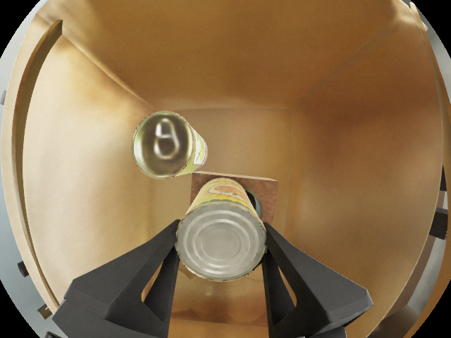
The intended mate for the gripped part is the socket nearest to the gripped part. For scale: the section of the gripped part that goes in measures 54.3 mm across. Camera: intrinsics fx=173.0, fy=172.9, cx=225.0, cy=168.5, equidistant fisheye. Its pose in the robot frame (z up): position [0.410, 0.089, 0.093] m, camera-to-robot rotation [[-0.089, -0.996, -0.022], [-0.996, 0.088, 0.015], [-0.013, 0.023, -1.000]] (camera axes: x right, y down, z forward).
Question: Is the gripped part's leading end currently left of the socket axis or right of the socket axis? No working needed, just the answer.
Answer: left

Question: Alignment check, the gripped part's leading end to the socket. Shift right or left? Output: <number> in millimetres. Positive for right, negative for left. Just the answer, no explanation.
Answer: 13.7

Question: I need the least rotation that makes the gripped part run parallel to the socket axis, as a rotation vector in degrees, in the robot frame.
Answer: [-1, 4, 0]

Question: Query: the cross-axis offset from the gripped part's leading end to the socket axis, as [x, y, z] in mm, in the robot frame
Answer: [-14.5, -12.5, 0.0]

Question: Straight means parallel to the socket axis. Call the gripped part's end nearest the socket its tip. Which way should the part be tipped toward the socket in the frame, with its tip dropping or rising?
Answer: dropping

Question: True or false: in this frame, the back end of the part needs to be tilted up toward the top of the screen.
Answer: True

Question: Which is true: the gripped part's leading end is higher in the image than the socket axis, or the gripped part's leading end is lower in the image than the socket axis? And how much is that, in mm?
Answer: higher, 13.3 mm

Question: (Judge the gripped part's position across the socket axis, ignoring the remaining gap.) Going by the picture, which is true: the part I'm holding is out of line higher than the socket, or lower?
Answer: higher

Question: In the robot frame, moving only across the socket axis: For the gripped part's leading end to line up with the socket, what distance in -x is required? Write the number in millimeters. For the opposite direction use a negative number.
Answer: 14.5

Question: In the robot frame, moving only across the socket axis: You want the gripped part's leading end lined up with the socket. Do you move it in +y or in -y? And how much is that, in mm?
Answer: -y, 12.5 mm
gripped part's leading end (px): (222, 203)
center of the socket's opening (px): (235, 213)
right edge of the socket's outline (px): (260, 212)
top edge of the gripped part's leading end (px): (222, 177)

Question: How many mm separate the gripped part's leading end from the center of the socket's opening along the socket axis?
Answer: Hard to tell from this far: about 0 to 13 mm. A closer look would help.
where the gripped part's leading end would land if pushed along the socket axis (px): (222, 201)
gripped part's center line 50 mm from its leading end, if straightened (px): (220, 217)
